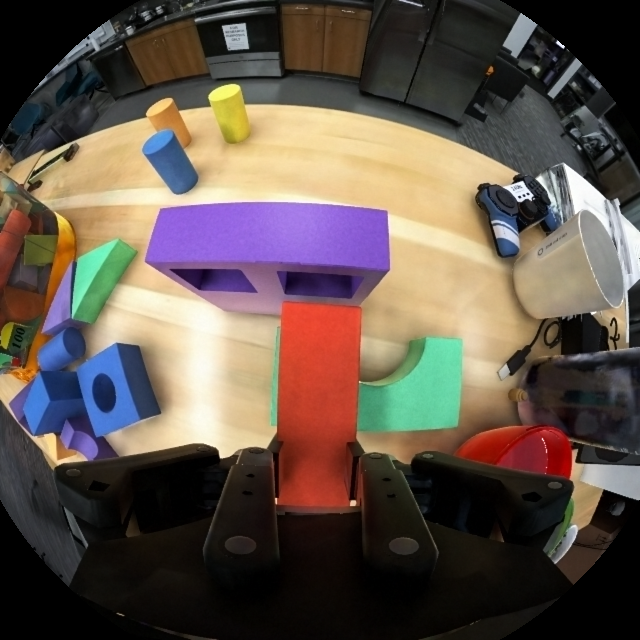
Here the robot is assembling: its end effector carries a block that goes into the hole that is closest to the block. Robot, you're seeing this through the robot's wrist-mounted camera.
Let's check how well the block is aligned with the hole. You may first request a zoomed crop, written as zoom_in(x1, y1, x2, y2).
zoom_in(210, 220, 540, 550)
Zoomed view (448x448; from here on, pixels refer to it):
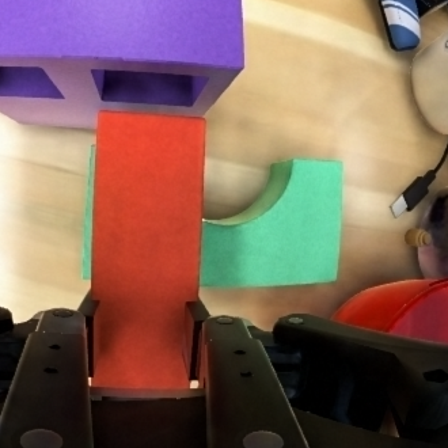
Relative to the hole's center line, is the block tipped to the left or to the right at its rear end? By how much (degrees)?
right, 1 degree
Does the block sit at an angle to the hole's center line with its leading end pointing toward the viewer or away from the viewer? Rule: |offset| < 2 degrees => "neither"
neither
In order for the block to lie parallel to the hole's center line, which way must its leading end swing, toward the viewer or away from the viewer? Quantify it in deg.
away, 1 degree
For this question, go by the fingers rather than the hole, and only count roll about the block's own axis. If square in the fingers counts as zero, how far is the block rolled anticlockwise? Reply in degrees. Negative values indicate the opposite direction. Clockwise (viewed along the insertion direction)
-6
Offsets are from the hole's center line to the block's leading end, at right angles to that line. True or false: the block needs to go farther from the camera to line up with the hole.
False
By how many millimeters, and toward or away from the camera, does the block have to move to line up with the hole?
3 mm toward the camera.
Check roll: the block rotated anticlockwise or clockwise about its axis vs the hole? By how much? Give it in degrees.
clockwise, 6 degrees
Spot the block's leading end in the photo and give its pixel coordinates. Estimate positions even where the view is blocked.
(146, 122)
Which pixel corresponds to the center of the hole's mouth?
(148, 90)
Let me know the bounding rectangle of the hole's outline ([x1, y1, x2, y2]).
[88, 68, 210, 107]
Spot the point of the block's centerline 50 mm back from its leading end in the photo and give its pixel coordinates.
(139, 253)
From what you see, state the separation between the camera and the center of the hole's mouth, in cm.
13.1 cm
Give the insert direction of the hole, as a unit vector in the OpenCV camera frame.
[0.06, -0.99, 0.16]
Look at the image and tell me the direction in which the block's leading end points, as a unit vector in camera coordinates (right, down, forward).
[0.05, -0.99, 0.14]
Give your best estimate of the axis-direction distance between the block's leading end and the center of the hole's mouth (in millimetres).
12 mm
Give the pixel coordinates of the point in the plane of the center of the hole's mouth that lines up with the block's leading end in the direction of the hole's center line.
(147, 92)
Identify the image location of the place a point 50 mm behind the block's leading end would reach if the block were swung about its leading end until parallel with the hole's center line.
(137, 253)
